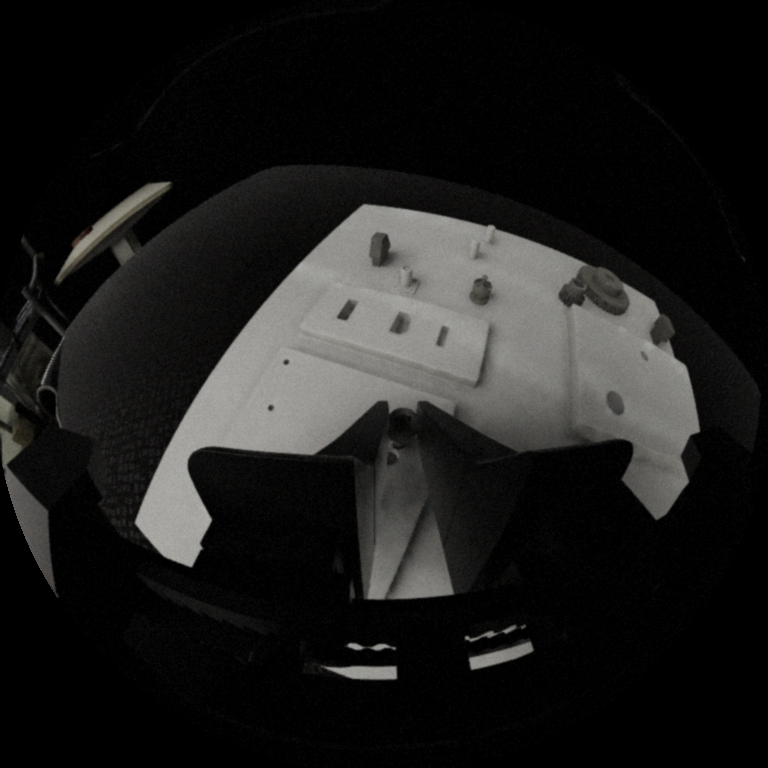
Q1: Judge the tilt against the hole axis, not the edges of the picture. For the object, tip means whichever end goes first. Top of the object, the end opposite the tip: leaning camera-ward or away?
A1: Camera-ward
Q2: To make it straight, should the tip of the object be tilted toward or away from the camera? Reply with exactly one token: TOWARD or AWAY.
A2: TOWARD
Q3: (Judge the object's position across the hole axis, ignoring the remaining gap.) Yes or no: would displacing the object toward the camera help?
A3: Yes
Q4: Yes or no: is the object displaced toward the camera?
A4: No
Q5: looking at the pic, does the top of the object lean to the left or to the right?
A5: right
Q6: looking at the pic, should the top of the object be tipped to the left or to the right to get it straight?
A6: left
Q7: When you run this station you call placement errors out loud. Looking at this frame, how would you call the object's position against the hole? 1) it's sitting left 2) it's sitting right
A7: 2
